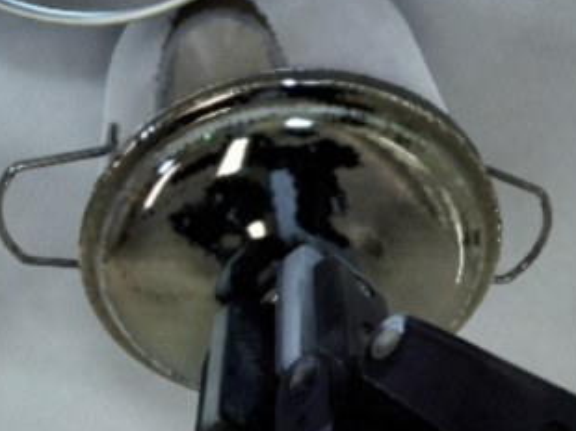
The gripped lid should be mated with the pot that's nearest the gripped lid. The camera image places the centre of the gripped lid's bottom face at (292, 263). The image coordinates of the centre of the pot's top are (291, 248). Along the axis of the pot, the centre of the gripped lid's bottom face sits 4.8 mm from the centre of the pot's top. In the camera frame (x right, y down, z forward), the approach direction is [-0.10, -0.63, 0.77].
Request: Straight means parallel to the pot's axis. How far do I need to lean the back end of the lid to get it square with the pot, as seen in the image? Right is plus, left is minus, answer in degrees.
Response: 2°

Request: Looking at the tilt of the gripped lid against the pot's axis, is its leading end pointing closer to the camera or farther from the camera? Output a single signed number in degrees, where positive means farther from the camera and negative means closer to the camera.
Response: +1
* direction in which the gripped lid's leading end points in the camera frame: [-0.06, -0.61, 0.79]
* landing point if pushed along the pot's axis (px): (289, 249)
